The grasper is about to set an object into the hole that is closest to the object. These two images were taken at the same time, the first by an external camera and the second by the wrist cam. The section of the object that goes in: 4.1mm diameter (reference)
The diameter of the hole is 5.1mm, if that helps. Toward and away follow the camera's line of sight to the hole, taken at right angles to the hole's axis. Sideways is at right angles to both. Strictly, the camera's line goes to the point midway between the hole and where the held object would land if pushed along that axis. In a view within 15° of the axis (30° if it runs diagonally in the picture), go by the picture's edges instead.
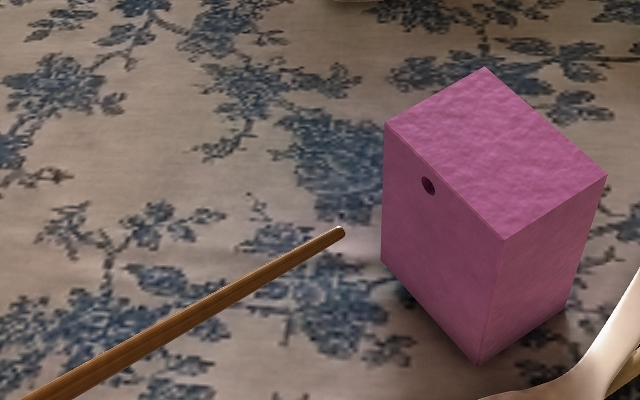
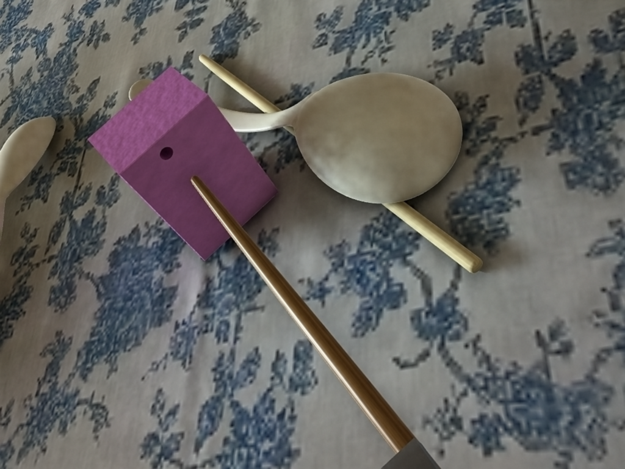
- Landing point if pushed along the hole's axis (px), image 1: x=429, y=178
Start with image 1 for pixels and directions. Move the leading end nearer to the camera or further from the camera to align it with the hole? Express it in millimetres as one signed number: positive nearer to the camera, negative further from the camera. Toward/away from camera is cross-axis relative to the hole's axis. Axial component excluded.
-2.7
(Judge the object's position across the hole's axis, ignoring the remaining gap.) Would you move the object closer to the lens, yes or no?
No
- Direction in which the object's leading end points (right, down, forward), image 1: [0.86, -0.48, 0.19]
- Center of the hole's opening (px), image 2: x=166, y=153
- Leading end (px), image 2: x=193, y=178
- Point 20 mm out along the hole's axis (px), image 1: x=359, y=227
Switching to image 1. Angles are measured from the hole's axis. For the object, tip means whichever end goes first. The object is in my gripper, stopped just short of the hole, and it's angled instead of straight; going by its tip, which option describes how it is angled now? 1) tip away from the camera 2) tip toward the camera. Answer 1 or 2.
2
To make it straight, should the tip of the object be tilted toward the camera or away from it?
The tip should be tilted 8° away from the camera.
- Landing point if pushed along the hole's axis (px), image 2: x=162, y=147
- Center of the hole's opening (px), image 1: x=428, y=186
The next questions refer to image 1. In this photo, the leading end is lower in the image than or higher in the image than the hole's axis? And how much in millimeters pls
Higher, 1.3 mm
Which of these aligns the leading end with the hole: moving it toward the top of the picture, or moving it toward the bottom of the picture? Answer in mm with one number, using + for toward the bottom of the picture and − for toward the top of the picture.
1.3
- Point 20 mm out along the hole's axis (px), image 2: x=191, y=177
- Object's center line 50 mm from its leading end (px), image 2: x=270, y=274
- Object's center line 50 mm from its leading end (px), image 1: x=144, y=343
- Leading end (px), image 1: x=343, y=230
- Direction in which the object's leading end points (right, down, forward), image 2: [-0.54, -0.61, 0.58]
